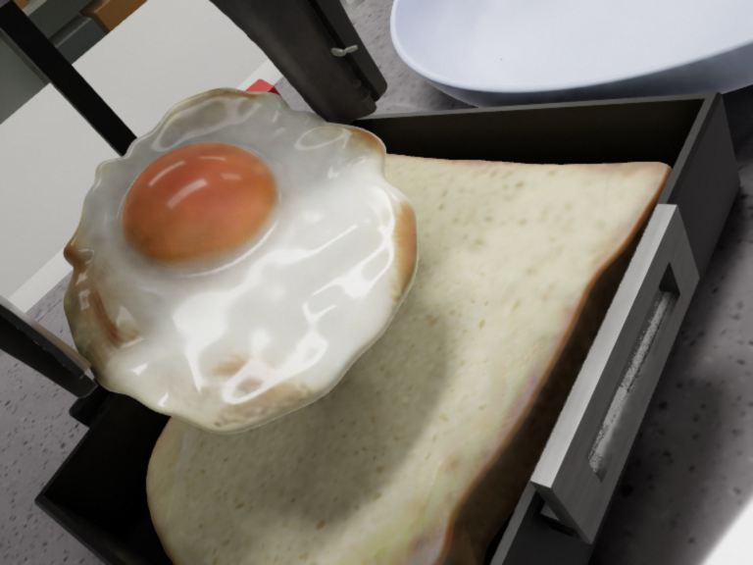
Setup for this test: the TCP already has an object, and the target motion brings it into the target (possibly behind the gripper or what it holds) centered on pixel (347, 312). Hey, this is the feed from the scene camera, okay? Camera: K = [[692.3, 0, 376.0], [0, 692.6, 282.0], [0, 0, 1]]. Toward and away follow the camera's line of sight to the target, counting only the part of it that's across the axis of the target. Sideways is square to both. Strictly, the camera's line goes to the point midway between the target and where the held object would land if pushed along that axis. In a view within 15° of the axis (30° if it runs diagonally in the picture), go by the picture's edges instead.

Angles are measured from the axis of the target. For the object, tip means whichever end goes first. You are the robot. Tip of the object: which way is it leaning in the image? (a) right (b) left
b
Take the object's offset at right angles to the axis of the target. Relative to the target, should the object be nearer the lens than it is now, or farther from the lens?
Nearer
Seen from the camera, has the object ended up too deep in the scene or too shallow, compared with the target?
Too deep
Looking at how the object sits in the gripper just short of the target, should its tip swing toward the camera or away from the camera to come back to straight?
Its tip should swing 16° toward the camera.
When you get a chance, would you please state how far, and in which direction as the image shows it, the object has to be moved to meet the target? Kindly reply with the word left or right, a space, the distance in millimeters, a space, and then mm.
right 11 mm
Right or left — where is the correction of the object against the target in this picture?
Right
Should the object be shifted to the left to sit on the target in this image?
No
